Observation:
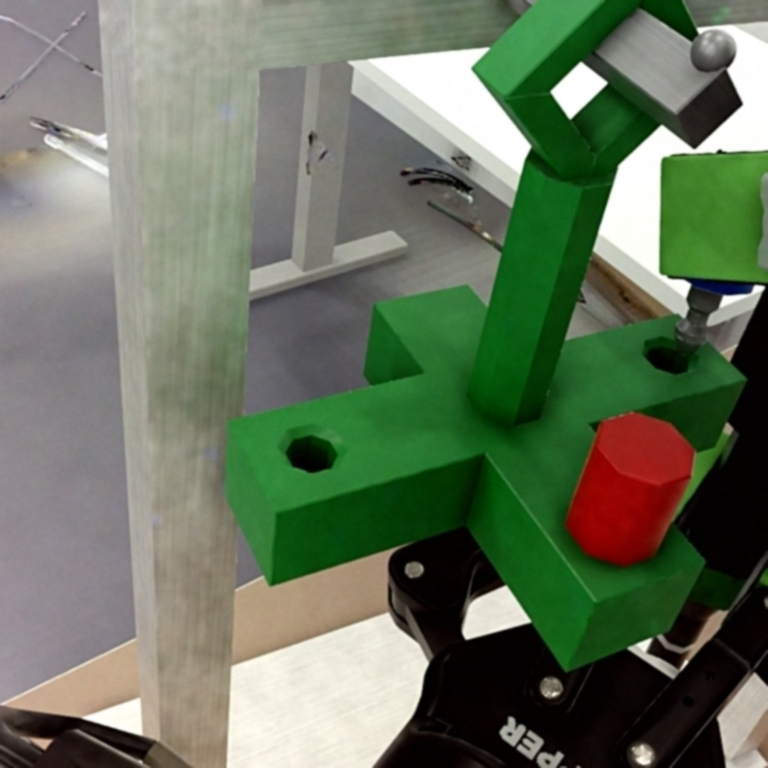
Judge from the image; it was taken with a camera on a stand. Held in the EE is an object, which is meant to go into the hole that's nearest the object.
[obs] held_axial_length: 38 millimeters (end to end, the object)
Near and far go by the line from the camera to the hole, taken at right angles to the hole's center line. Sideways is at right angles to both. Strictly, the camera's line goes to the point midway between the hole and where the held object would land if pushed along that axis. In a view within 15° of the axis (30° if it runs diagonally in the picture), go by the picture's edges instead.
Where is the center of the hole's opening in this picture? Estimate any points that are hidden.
(670, 355)
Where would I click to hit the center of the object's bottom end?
(684, 352)
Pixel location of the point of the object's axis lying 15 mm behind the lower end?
(707, 288)
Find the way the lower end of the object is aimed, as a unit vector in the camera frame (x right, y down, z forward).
[-0.19, 0.86, 0.47]
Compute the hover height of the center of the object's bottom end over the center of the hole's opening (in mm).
2.6 mm
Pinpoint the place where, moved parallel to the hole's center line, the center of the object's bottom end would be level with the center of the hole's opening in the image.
(680, 362)
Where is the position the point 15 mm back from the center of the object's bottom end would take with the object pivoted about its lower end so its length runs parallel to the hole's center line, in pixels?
(707, 296)
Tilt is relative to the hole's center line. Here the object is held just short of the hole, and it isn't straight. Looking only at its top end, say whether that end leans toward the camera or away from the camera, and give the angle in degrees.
Away from the camera, 13°
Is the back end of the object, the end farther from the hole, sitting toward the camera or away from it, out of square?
Away from it
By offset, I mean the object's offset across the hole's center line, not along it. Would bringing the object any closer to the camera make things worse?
Yes
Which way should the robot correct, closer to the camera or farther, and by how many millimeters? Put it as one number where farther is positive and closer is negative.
+1.0 mm
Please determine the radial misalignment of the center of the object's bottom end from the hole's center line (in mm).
2.6 mm
